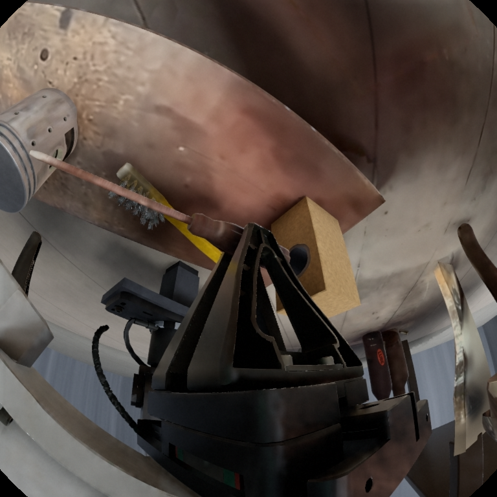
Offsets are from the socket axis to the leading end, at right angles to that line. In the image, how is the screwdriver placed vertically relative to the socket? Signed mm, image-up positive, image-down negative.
-3 mm

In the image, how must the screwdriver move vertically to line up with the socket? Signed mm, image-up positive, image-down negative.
+3 mm

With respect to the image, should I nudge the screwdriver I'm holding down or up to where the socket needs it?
up

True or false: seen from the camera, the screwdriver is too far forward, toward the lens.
True
